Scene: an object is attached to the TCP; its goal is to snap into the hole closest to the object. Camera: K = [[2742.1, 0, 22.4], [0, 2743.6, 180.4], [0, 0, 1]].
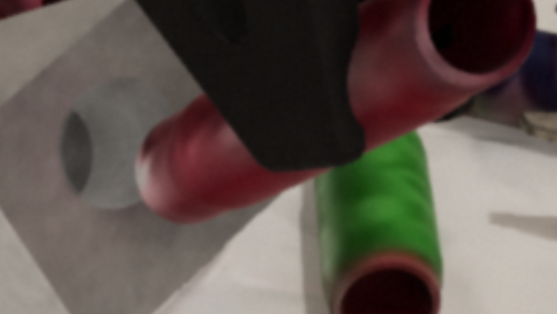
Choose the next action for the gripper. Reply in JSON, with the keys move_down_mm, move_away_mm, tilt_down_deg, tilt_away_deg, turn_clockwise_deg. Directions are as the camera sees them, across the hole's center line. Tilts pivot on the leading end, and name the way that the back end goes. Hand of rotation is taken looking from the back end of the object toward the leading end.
{"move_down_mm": -4.5, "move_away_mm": -5.0, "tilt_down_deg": 9, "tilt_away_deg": 5, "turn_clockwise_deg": 0}
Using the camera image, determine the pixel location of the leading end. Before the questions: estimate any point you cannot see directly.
(188,168)
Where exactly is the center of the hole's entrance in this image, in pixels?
(118,142)
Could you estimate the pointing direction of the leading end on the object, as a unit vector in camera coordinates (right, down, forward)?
[-0.43, 0.25, 0.87]
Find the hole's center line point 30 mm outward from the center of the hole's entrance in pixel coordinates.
(280,107)
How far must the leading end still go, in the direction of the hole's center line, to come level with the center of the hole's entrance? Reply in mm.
5.4 mm
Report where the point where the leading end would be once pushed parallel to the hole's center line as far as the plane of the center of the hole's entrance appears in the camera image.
(161,174)
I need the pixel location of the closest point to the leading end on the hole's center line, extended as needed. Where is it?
(145,136)
